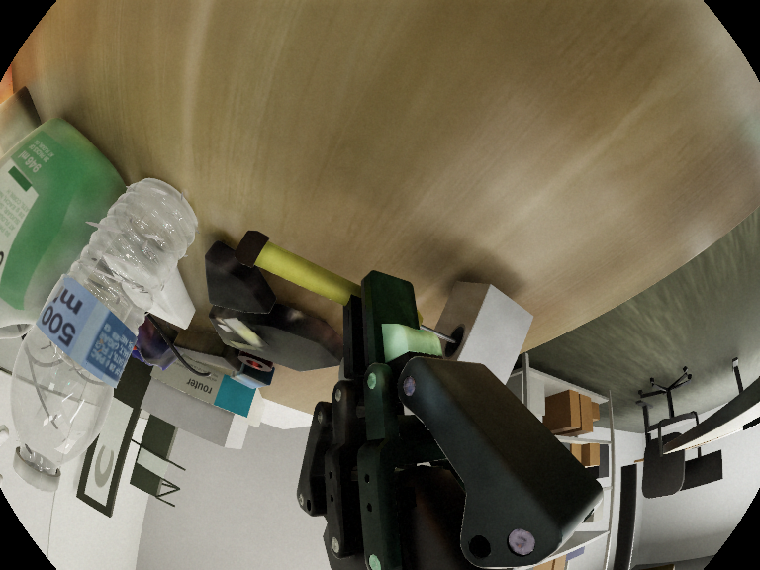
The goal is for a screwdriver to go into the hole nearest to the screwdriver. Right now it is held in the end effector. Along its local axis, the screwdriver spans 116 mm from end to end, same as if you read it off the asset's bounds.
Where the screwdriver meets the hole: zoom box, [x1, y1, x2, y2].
[400, 310, 500, 410]
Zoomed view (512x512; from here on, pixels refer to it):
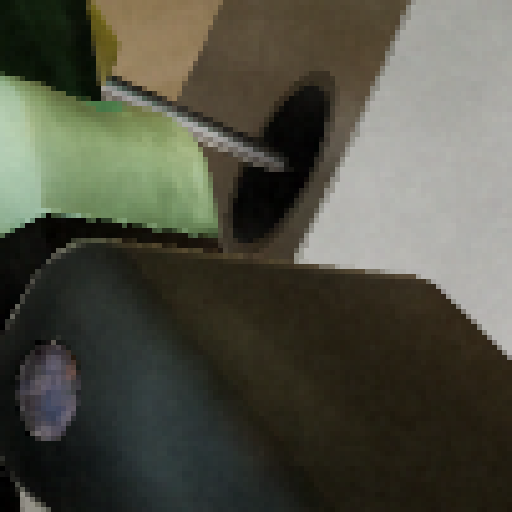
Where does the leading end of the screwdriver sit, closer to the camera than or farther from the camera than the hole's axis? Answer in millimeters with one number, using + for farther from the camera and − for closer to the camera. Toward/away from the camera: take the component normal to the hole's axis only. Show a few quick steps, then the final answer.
Leading end at [293, 168], hole at [279, 164]
Gap along the axis ≈ 0.1 mm
Pushed straight in, it lands at [294, 168]
Its miss has a component of 15.3 px closer to the camera
Scale that way ≈ 5.98 px/mm
Offset = 15.3 / 5.98 = 2.6 mm
=> -2.6
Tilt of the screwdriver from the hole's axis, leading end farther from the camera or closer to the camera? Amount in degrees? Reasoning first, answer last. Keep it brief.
If it were straight, the screwdriver would be seen about 50° from end-on
It's seen about 48° from end-on
Its back end leans 50 - 48 = 2° closer to the camera, so its leading end points farther from the camera
=> Farther, 2°
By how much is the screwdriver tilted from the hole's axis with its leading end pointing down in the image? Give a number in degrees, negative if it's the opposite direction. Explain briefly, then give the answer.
Leading end at [293, 168]
20 mm back along its center line: [154, 107]
If it were straight, that would be at [153, 97]
The difference has a component of 8.2 px down in the image
At about 10.32 px/mm, that's 8.2 / 10.32 = 0.8 mm
Its back end leans asin(0.8 / 20) = 2° that way, so its leading end points up in the image
=> -2
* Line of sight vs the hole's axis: 51°
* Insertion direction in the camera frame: [0.82, 0.45, 0.36]
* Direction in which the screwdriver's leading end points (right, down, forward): [0.82, 0.41, 0.41]
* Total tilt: 3°
